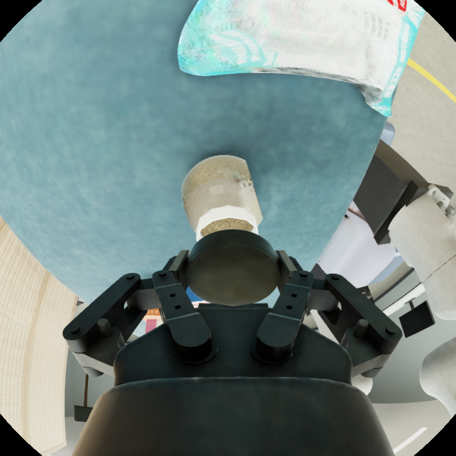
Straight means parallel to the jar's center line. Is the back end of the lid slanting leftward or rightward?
It slants leftward.
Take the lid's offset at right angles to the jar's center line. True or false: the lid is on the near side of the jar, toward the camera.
True
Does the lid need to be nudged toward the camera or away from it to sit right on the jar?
Away from it
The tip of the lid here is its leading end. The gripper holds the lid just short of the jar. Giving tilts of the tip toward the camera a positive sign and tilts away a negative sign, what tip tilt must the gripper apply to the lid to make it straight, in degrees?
+13°
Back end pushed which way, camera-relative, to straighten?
Away from the camera.
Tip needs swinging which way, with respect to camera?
Toward the camera.
